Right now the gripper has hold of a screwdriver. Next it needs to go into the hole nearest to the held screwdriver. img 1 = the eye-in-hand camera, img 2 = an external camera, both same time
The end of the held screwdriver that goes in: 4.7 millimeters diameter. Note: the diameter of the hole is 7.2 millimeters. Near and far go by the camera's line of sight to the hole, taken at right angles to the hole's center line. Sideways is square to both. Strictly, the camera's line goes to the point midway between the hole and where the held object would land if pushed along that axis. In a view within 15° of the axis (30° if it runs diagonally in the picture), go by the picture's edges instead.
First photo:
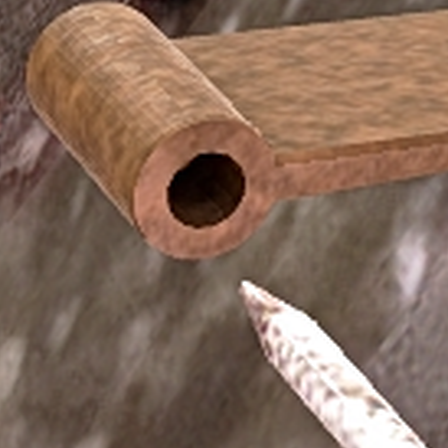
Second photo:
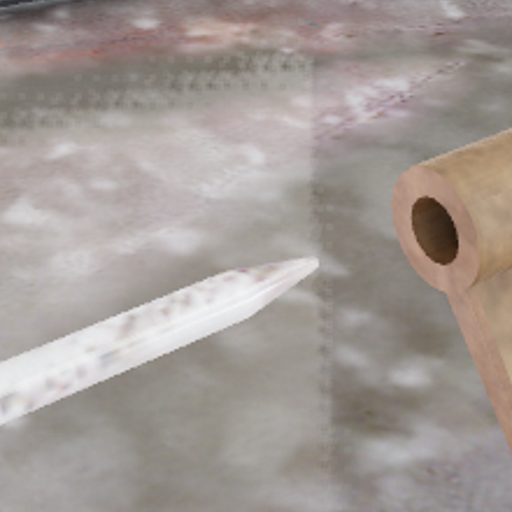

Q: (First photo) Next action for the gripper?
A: Move the screwdriver 3.1 mm to the right and 1.5 mm nearer to the camera. Then slide it straight in.
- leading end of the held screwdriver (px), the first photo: x=246, y=288
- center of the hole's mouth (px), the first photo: x=206, y=190
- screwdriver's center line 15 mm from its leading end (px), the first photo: x=322, y=377
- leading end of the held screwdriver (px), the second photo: x=315, y=262
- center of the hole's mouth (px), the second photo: x=434, y=231
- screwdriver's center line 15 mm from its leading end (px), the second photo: x=179, y=317
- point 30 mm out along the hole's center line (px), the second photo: x=174, y=340
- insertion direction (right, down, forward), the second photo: [0.70, -0.35, 0.62]
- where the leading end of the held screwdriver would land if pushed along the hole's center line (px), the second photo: x=412, y=221
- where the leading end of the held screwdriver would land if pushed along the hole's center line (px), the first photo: x=189, y=224
